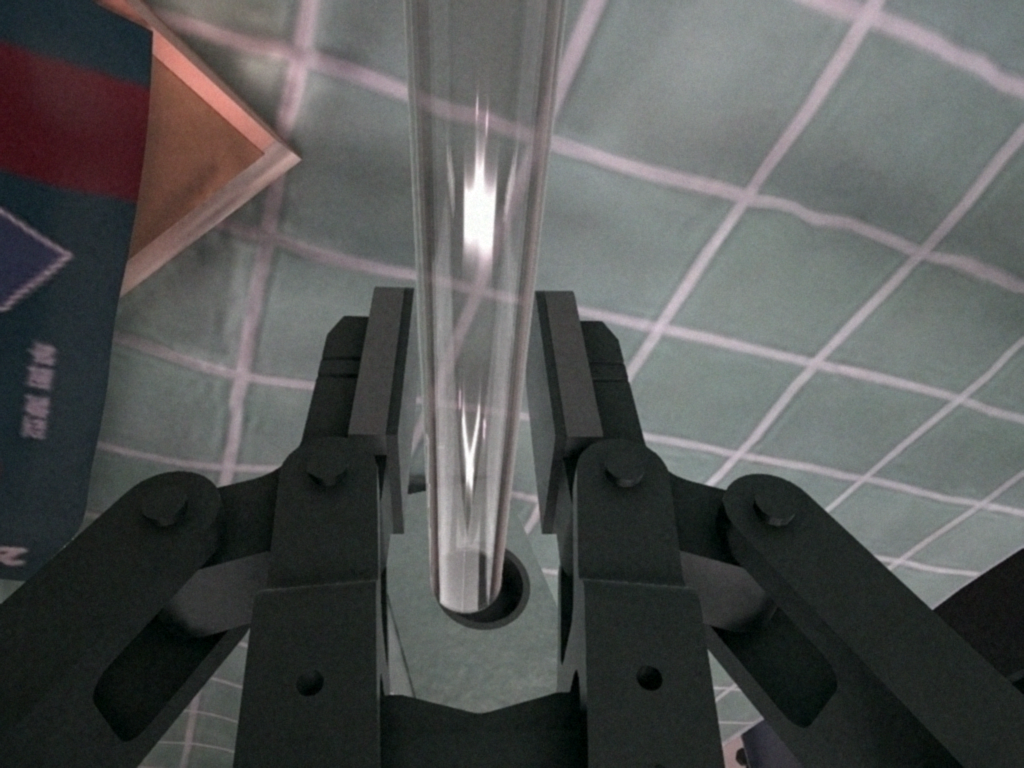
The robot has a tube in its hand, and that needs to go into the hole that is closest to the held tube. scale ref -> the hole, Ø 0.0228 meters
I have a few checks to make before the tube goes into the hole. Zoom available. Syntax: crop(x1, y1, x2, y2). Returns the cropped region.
crop(290, 330, 630, 670)
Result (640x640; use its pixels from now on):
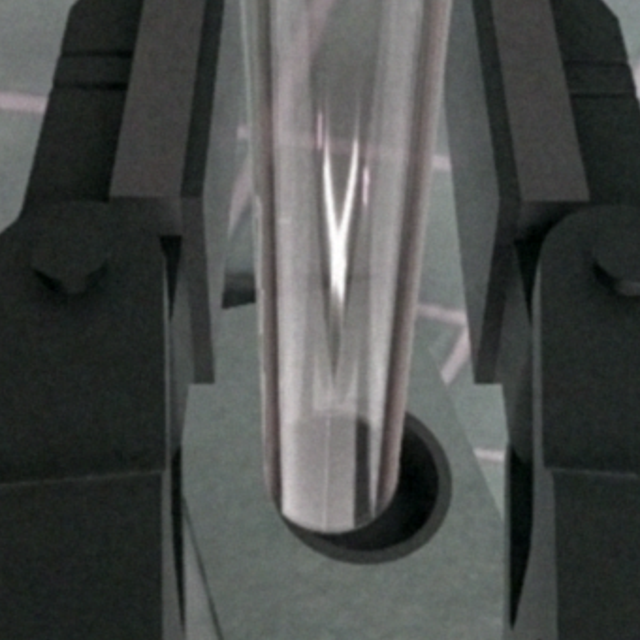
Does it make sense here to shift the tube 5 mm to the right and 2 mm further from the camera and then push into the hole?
No. Tilt the tube's rear end 5° to the right and 5° further from the camera, pivoting on its leading end. Then make that move, and push it straight in.
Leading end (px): (331, 470)
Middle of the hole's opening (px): (361, 477)
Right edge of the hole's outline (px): (437, 495)
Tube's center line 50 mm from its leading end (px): (337, 279)
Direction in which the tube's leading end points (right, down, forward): [-0.06, 0.64, 0.76]
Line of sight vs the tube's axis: 25°
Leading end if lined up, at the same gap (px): (363, 468)
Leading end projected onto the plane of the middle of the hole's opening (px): (329, 479)
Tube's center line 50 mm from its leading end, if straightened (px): (378, 256)
